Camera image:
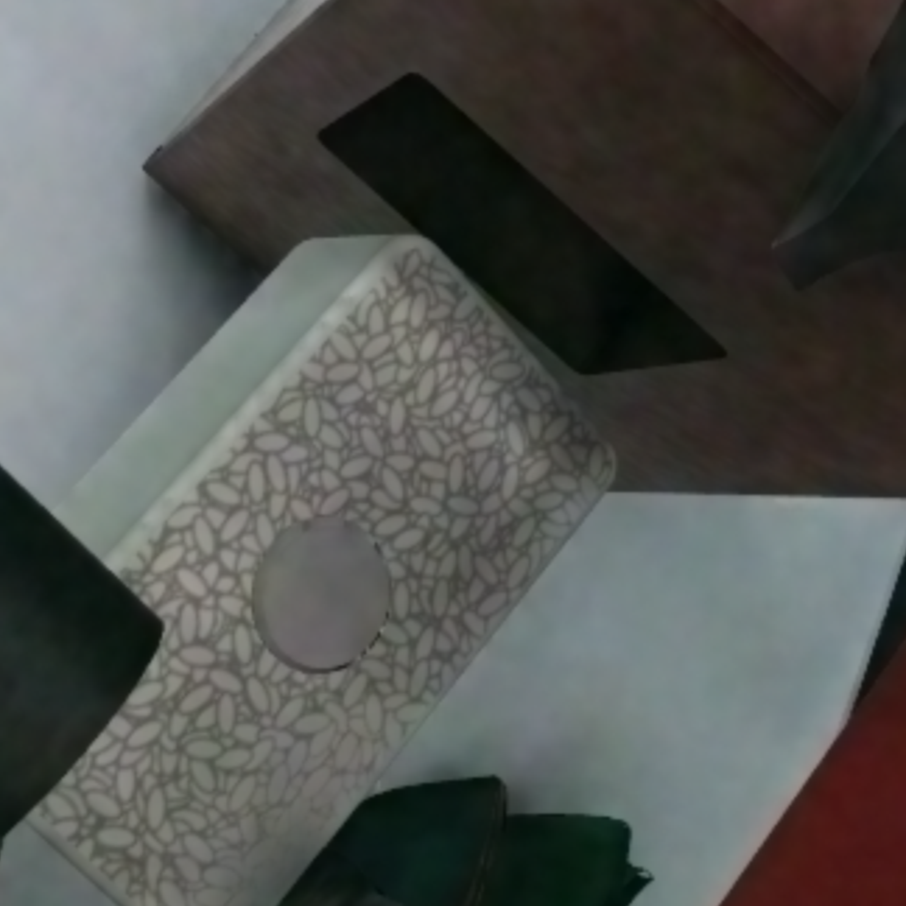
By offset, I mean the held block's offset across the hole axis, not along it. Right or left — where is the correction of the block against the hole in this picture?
Left

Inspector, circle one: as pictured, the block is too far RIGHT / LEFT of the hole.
Right

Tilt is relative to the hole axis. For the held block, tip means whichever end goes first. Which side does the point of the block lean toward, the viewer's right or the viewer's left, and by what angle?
The viewer's right, 2°

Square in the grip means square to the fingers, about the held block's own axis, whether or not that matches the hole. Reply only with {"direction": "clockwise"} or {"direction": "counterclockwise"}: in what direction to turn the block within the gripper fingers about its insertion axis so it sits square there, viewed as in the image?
{"direction": "counterclockwise"}

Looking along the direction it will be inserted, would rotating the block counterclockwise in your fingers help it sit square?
Yes

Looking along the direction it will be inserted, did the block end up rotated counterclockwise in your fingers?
No

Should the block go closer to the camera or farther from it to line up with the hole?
Closer

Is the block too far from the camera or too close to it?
Too far from the camera, by 9.7 mm.

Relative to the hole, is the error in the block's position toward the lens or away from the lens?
Away from the lens

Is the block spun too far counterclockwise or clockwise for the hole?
Clockwise

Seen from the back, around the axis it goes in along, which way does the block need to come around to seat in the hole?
Counterclockwise

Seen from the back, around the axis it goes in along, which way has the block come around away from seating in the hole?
Clockwise
